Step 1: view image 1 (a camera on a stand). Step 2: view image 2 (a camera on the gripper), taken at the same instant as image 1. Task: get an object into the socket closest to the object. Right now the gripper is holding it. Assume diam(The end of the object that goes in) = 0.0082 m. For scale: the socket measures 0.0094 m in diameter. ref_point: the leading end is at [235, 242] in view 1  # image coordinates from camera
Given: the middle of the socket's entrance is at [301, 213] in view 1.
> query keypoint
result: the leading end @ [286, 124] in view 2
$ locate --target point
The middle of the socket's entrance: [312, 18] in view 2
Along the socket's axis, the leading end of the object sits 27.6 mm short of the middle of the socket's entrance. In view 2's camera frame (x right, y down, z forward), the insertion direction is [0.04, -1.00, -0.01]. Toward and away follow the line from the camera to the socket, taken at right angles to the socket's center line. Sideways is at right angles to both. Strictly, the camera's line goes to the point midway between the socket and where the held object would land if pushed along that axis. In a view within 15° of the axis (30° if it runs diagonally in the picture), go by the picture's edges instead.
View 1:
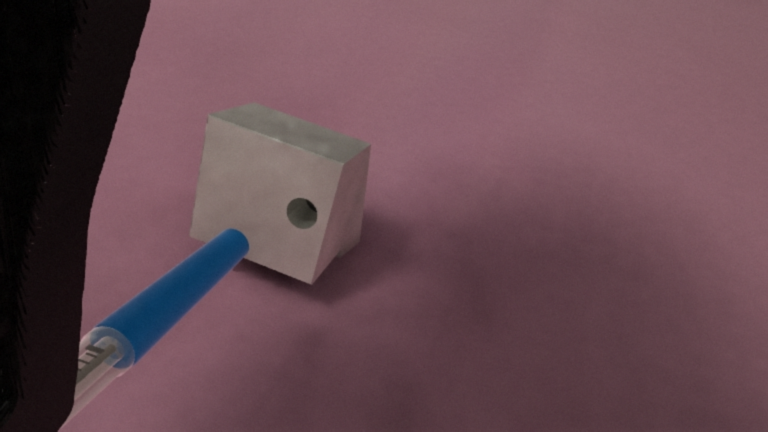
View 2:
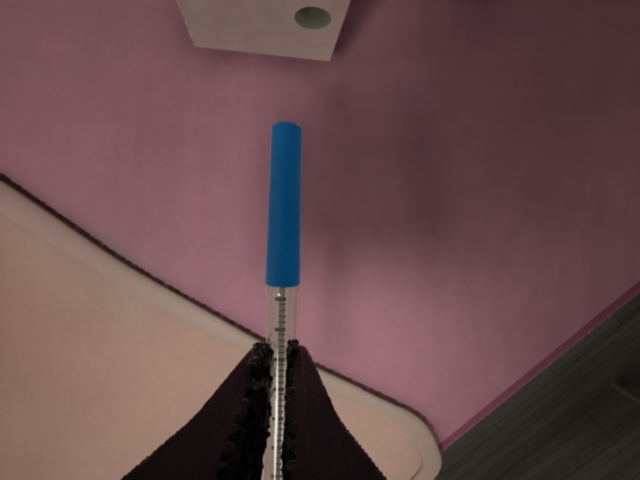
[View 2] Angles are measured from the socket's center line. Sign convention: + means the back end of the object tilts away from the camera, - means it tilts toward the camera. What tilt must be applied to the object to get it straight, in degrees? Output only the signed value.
-3.7
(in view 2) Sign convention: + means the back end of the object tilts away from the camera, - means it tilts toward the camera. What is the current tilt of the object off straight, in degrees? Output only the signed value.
+3.7
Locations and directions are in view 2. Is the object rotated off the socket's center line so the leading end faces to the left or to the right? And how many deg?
0.5° left
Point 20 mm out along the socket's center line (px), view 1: [271, 239]
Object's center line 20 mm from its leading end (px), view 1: [186, 284]
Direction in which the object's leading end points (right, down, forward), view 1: [0.24, -0.38, 0.89]
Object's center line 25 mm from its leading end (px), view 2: [284, 223]
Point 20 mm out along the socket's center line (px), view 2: [309, 96]
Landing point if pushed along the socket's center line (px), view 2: [290, 15]
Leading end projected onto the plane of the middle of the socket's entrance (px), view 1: [284, 206]
